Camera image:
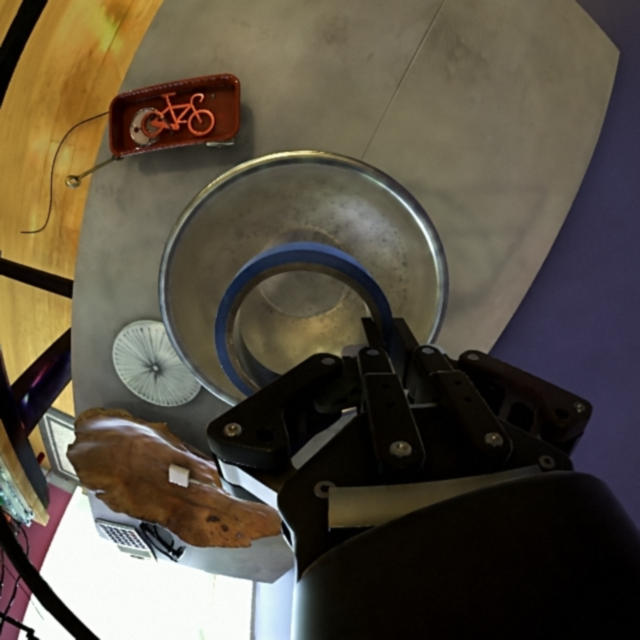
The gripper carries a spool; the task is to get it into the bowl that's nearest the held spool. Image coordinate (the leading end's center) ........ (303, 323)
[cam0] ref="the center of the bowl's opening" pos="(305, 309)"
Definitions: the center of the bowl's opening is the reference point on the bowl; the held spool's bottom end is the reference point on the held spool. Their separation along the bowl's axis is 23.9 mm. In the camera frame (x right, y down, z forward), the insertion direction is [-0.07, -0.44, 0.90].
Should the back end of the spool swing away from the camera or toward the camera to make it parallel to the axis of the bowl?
away

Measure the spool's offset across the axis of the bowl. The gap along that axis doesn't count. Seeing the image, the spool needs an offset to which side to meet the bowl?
The right

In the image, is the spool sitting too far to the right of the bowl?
No

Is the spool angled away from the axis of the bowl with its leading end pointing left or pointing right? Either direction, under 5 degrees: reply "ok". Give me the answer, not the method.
ok

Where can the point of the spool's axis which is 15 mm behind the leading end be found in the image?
(303, 335)

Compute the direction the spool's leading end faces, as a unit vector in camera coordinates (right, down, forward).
[-0.05, -0.39, 0.92]

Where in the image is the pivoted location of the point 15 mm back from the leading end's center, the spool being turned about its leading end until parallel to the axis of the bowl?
(303, 336)
